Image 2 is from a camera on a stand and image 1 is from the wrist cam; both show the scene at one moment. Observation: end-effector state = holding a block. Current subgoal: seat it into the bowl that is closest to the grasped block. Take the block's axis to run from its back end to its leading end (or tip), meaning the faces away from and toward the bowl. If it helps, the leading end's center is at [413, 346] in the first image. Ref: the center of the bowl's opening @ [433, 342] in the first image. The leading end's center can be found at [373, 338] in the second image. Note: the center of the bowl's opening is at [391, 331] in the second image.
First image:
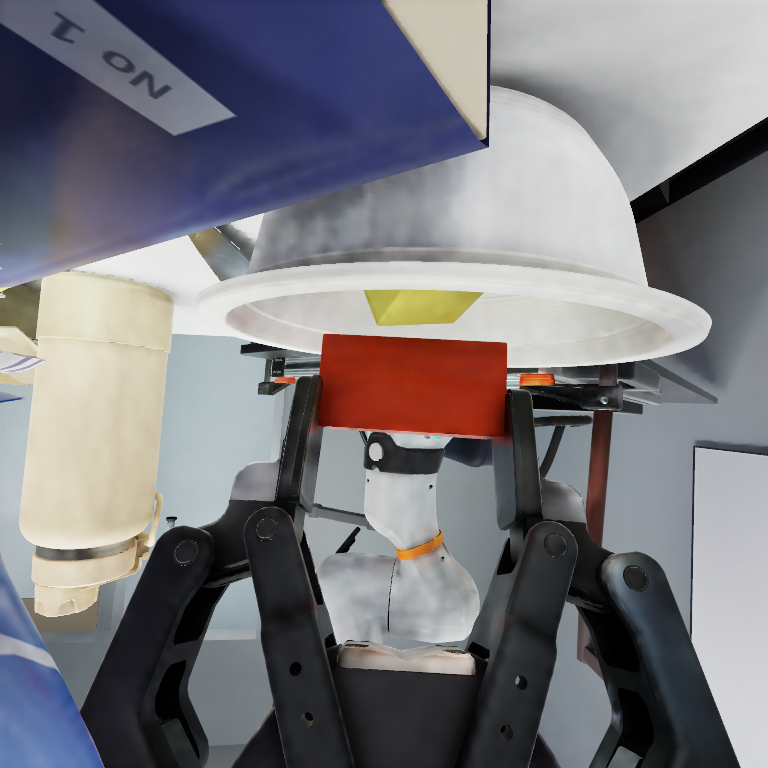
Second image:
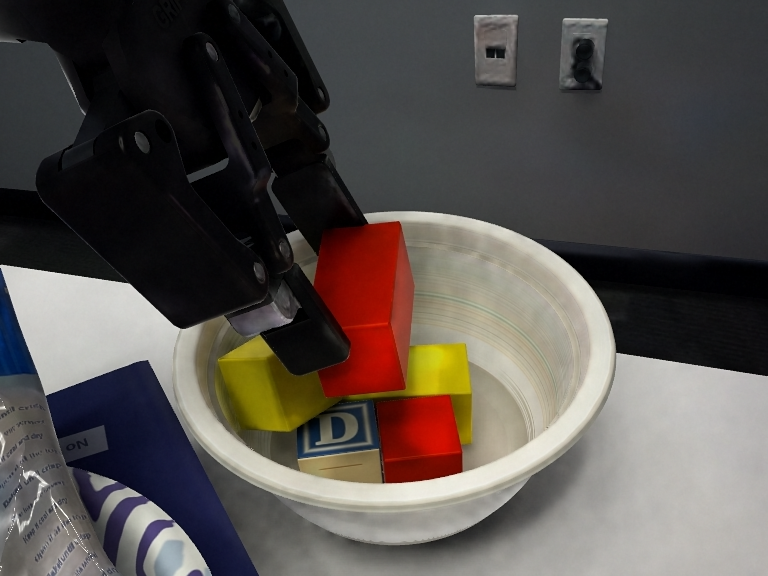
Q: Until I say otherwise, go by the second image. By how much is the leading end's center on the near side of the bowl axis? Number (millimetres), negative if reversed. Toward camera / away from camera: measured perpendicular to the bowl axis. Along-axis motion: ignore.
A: 6
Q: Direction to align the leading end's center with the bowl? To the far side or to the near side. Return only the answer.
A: Far side
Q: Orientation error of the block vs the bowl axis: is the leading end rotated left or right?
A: Right
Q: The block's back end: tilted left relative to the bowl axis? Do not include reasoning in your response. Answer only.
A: Yes
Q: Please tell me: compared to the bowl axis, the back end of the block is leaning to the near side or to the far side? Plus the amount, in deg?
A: 1° to the far side
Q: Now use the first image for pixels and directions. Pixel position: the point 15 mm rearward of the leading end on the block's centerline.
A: [410, 390]
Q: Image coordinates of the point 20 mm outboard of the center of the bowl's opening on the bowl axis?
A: [430, 398]
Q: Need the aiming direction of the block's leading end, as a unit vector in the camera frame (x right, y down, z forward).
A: [0.07, -0.99, 0.15]
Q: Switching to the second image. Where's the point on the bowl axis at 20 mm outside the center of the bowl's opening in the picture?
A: [388, 287]
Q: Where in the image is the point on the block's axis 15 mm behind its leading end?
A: [365, 305]
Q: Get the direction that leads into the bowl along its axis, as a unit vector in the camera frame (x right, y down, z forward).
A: [0.06, 0.79, 0.61]
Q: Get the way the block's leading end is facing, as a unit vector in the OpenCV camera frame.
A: [0.16, 0.78, 0.60]
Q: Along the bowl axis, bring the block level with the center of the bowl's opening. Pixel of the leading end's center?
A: [373, 344]
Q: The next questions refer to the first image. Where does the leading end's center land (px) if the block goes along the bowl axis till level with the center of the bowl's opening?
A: [413, 338]
